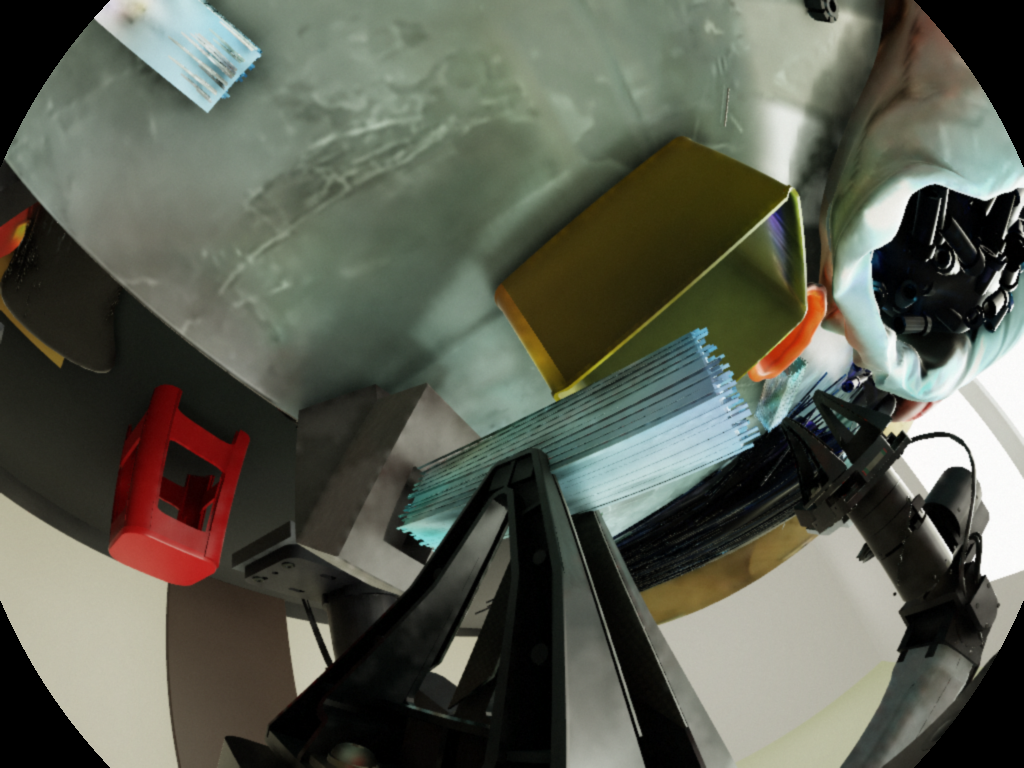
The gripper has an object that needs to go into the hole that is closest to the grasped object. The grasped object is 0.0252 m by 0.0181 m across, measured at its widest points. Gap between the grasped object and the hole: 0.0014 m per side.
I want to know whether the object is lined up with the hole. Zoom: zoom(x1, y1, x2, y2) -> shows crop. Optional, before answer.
zoom(270, 300, 650, 680)
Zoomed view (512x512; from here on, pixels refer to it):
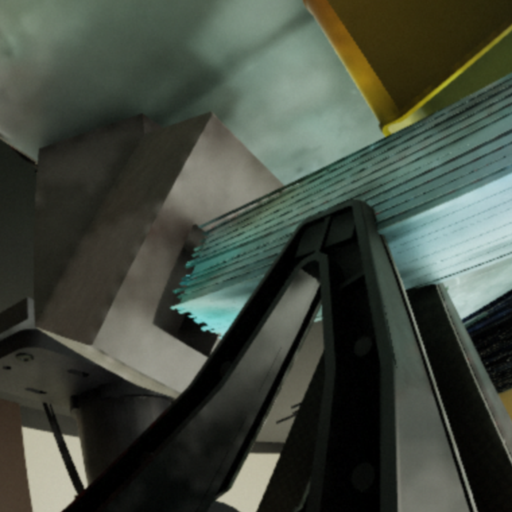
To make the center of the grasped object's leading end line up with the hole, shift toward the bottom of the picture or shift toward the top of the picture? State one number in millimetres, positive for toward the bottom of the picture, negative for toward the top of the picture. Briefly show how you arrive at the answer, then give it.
Leading end at (208,284), hole at (201,291)
Gap along the axis ≈ 4.1 mm
Pushed straight in, it lands at (198,283)
Its miss has a component of 7.7 px toward the top of the picture
Scale that way ≈ 3.94 px/mm
Offset = 7.7 / 3.94 = 2.0 mm
Final answer: +2.0
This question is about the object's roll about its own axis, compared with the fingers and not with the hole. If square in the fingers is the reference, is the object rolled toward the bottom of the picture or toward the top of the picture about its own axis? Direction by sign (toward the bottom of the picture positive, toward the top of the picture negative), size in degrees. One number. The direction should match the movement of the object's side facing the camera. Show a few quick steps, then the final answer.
Across its leading end, its midline runs from (181,263) to (235,303)
Square in the fingers, that would run from (180,266) to (236,300)
So it's rolled about 6° toward the top of the picture
Final answer: -6
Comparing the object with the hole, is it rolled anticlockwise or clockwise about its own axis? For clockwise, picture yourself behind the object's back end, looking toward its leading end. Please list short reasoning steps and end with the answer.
Across its leading end, its midline runs from (181,263) to (235,303)
Matched to the hole, that would run from (180,265) to (235,300)
So it's rolled about 5° clockwise
Final answer: Clockwise
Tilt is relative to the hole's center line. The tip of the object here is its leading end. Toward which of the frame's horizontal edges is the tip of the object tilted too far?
Toward the bottom edge
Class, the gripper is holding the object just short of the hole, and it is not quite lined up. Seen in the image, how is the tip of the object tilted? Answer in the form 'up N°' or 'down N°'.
down 14°
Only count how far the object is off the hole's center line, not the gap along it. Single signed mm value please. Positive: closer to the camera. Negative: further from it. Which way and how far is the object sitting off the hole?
0.8
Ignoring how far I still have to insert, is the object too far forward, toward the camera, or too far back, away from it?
It's too far forward.
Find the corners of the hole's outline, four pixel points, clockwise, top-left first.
(194,222), (246,265), (209,358), (147,321)
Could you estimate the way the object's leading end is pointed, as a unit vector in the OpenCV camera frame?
[-0.75, 0.44, 0.49]
